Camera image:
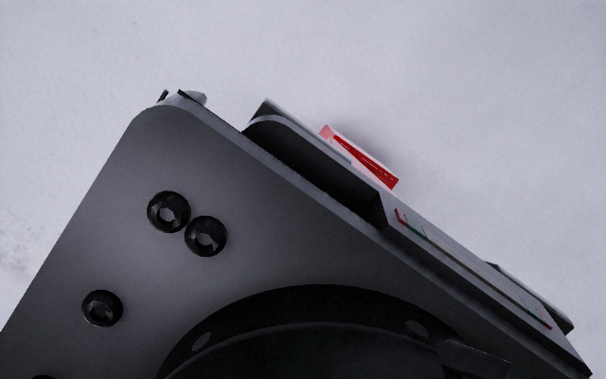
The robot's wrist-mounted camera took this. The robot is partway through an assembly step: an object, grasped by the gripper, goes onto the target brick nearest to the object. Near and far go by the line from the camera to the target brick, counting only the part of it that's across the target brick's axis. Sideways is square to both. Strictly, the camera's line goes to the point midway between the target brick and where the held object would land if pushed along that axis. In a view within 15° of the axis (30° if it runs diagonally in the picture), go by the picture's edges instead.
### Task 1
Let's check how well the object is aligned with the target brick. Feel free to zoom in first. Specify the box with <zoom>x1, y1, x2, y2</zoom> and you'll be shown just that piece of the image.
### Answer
<zoom>250, 40, 470, 260</zoom>
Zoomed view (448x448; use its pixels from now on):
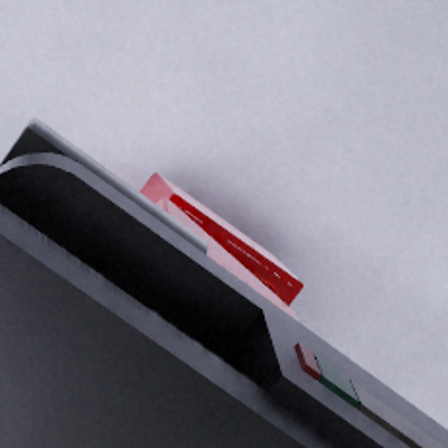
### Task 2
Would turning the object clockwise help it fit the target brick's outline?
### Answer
No.
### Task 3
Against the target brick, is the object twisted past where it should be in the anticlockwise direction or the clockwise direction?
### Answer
clockwise
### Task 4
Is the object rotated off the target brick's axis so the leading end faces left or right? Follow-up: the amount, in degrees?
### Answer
9 degrees right
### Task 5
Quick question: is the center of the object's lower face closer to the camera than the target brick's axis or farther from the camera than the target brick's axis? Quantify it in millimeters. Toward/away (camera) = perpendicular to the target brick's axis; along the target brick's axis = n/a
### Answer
5 mm closer
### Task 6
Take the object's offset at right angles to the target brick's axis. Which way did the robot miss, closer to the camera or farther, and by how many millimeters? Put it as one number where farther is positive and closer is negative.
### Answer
-5 mm
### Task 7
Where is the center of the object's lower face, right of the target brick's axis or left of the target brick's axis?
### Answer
left
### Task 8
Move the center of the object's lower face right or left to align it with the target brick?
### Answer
right
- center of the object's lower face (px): (169, 319)
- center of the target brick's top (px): (192, 311)
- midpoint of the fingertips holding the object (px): (150, 351)
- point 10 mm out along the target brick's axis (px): (204, 330)
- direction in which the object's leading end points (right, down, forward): [0.03, -0.34, 0.94]
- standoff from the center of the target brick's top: 8 mm
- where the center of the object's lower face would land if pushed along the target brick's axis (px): (160, 303)
